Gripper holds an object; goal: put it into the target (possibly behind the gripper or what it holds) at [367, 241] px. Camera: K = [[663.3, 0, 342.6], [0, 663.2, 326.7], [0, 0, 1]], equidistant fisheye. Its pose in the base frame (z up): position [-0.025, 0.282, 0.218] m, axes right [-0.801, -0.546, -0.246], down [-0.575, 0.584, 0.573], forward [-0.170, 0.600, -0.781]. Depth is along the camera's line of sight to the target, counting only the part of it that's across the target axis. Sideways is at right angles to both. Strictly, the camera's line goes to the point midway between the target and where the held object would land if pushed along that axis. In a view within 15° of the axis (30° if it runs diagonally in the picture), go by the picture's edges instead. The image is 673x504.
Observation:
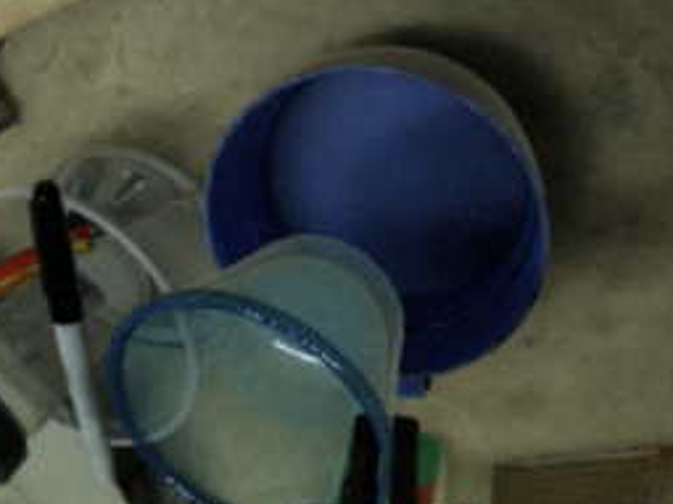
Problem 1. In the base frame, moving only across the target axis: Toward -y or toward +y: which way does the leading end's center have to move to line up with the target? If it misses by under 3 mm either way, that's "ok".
-y

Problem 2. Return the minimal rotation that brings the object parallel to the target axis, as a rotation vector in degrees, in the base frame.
[2, -5, 0]

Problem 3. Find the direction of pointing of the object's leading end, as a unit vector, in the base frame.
[-0.09, -0.04, -1.00]

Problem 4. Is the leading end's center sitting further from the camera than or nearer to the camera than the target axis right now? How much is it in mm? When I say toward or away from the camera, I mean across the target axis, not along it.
further, 26.1 mm

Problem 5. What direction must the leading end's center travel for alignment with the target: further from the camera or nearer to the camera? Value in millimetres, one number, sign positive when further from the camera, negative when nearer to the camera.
-26.1

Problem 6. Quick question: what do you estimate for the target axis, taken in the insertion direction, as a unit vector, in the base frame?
[0.00, 0.00, -1.00]

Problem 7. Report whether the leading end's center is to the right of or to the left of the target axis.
left

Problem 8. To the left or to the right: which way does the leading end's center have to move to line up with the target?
right

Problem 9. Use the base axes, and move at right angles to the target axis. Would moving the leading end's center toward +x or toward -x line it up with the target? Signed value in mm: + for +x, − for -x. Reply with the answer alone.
2.7

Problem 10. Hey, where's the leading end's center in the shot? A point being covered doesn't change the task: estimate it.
[324, 306]

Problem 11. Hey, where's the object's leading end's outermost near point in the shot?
[353, 244]

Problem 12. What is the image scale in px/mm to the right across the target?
3.4

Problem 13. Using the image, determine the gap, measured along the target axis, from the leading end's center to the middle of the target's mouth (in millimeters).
3.8 mm

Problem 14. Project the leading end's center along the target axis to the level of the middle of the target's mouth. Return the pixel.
[328, 300]
